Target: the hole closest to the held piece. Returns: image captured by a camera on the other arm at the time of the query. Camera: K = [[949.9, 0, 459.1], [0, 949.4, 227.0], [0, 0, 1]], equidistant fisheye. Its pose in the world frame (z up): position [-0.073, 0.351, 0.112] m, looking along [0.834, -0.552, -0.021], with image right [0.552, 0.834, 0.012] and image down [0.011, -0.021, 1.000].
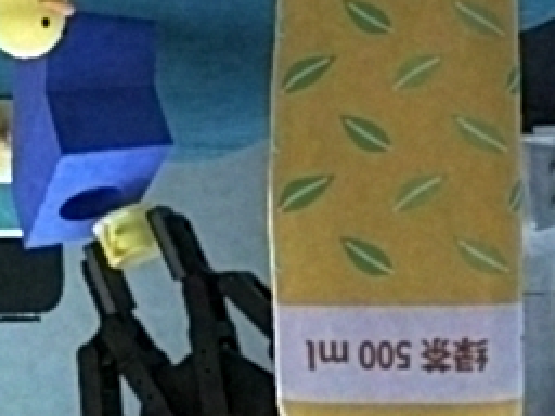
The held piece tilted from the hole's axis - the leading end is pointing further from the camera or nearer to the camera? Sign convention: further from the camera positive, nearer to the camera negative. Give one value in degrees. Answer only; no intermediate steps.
-8
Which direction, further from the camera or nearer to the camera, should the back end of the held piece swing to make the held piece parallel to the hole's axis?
nearer
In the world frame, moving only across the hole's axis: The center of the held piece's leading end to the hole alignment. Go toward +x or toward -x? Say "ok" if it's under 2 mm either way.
-x
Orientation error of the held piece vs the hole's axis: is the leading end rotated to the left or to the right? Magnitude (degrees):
left, 4°
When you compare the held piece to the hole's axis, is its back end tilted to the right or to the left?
right
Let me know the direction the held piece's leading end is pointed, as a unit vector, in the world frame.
[-0.15, -0.41, -0.90]
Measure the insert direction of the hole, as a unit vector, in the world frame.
[0.00, -0.46, -0.89]
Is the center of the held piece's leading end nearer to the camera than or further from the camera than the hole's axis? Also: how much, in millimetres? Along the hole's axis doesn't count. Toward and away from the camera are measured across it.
Hard to tell from this view: somewhere between 3 mm further and 14 mm further. I'd look again from closer, or from another side.
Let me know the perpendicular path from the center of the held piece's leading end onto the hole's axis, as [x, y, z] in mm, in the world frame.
[-14.3, -4.0, 2.1]
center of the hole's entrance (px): (91, 204)
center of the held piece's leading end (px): (123, 216)
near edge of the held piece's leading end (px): (122, 206)
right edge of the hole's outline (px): (124, 193)
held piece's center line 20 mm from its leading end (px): (138, 252)
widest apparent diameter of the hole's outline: 69 px
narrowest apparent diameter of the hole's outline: 29 px
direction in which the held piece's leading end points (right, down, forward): [-0.43, -0.89, 0.12]
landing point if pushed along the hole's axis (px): (119, 200)
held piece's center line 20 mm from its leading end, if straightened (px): (135, 251)
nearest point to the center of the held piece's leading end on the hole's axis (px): (96, 220)
